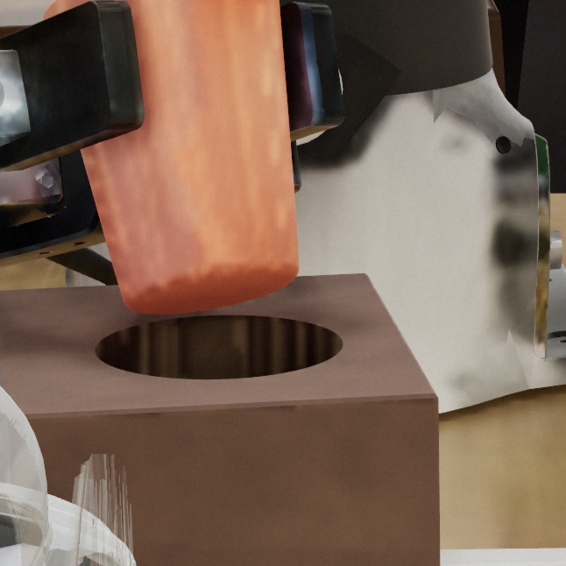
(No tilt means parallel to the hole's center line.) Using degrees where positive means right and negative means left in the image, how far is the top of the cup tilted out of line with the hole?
-8.4°
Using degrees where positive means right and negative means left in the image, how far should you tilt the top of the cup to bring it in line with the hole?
8.4°
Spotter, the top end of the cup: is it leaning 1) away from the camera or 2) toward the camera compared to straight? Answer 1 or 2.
1
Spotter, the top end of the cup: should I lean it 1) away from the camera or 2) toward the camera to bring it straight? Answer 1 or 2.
2
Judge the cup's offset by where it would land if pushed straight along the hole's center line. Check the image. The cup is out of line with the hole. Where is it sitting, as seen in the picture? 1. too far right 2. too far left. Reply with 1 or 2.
2
